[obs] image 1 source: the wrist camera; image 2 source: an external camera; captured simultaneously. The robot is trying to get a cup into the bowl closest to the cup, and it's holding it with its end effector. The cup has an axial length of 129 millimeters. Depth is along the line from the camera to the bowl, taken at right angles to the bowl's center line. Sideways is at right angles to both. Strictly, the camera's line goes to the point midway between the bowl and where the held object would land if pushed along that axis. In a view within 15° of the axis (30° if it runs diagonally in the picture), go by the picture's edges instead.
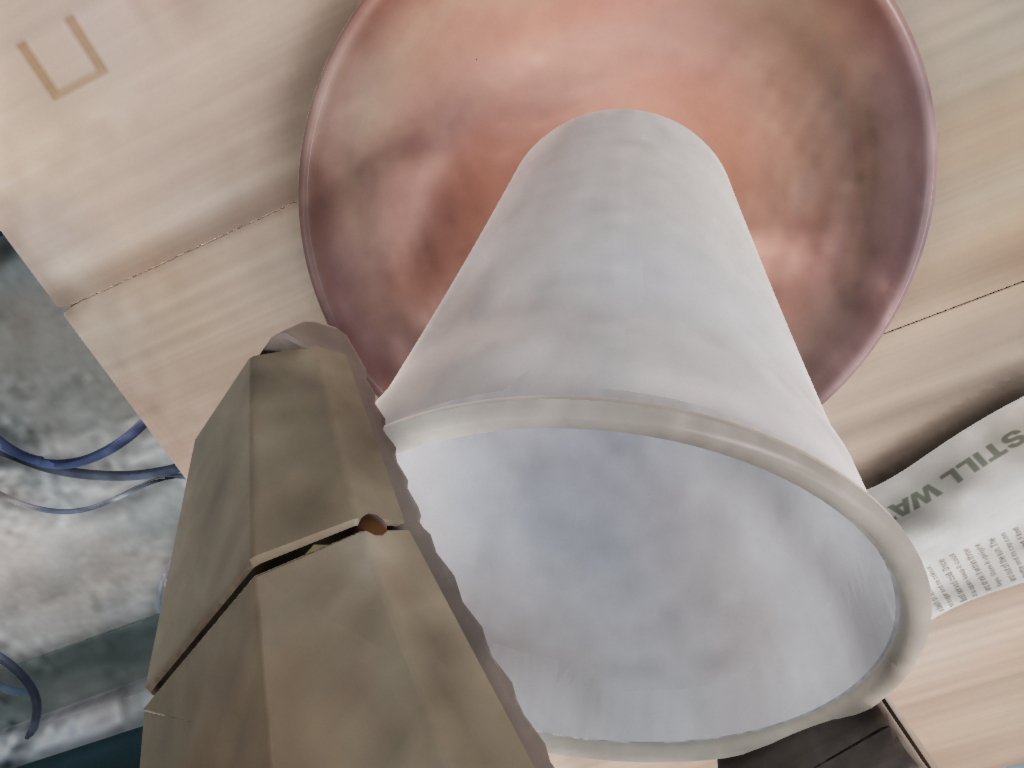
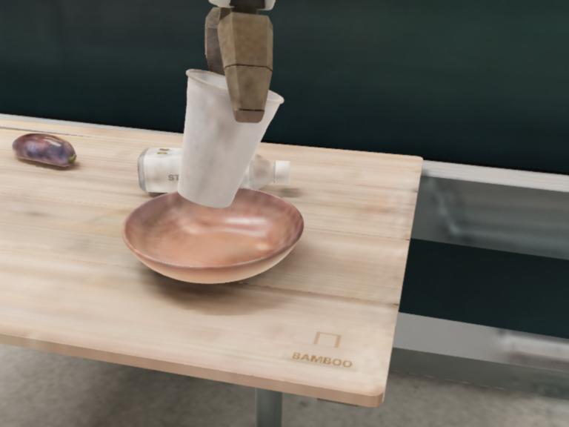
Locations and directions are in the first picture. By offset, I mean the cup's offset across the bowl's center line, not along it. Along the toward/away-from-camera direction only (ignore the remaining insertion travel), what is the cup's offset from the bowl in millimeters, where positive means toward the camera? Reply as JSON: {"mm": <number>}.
{"mm": 18.5}

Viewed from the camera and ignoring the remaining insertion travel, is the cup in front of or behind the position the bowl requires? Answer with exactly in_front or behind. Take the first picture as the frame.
in_front

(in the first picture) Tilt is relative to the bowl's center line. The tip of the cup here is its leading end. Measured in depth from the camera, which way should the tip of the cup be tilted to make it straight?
Away from the camera

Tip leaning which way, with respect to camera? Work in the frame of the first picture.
Toward the camera.
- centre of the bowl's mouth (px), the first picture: (615, 232)
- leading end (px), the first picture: (618, 211)
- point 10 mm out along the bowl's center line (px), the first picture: (618, 241)
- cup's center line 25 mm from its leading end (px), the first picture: (614, 264)
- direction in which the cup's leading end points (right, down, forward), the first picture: [0.14, -0.69, 0.71]
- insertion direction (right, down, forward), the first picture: [0.00, -0.47, 0.88]
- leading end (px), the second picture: (204, 196)
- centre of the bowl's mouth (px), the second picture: (213, 221)
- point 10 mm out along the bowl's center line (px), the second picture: (213, 213)
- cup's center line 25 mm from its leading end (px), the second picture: (210, 176)
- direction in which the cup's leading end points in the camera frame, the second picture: [-0.29, 0.91, 0.29]
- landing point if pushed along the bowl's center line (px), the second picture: (205, 228)
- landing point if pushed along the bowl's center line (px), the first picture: (603, 177)

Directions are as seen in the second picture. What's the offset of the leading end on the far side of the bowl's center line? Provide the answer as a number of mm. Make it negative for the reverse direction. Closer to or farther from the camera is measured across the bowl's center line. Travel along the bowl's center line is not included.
-16.2

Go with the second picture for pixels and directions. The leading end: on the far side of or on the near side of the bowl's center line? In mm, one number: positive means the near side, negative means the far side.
16.2

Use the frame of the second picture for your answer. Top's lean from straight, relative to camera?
6° away from the camera.

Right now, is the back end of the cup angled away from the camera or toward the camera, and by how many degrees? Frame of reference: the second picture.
Away from the camera, 6 degrees

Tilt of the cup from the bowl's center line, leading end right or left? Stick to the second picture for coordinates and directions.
left

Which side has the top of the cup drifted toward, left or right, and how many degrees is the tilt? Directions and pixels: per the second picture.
Right, 17°
